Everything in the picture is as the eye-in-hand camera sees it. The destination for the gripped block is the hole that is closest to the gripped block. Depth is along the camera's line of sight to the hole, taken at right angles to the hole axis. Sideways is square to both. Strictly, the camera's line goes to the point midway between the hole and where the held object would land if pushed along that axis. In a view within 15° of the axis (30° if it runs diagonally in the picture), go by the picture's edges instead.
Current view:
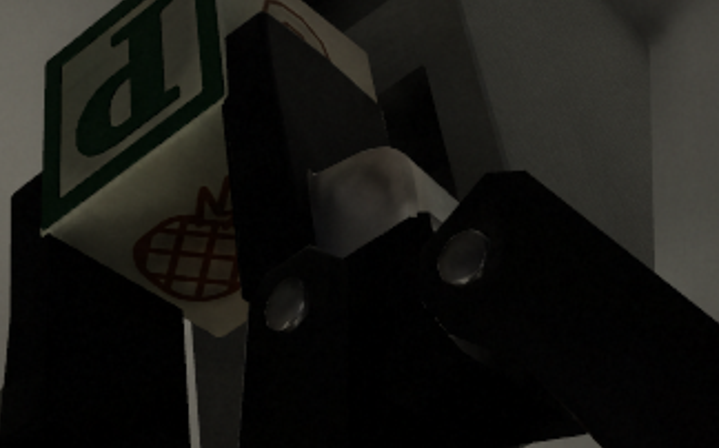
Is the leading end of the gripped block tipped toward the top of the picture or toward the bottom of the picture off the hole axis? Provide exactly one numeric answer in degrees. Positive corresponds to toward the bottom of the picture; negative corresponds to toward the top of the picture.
-1
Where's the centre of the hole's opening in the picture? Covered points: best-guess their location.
[343, 221]
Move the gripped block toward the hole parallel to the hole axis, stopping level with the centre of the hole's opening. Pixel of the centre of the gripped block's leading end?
[328, 215]
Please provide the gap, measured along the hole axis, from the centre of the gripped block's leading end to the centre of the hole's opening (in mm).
6.1
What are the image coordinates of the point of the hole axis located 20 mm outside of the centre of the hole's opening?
[237, 146]
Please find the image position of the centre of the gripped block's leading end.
[298, 193]
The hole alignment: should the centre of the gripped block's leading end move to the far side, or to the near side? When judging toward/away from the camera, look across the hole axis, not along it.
Near side
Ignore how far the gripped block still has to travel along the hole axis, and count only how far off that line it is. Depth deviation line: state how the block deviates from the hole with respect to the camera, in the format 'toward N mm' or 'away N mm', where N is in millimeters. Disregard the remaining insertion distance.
away 3.3 mm
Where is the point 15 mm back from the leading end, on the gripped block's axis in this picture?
[215, 137]
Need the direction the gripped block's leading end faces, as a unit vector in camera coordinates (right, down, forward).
[0.62, 0.48, 0.62]
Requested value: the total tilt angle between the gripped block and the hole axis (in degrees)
1
